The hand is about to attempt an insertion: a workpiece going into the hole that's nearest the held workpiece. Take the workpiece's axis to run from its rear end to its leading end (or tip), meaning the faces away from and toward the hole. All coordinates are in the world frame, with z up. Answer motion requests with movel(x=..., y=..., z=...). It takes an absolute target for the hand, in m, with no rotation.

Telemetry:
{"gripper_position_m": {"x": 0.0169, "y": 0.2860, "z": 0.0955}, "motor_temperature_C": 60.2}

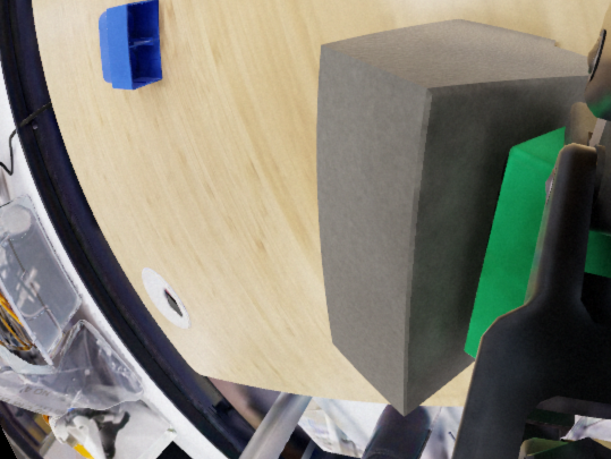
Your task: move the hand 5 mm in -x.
movel(x=0.0119, y=0.2860, z=0.0955)
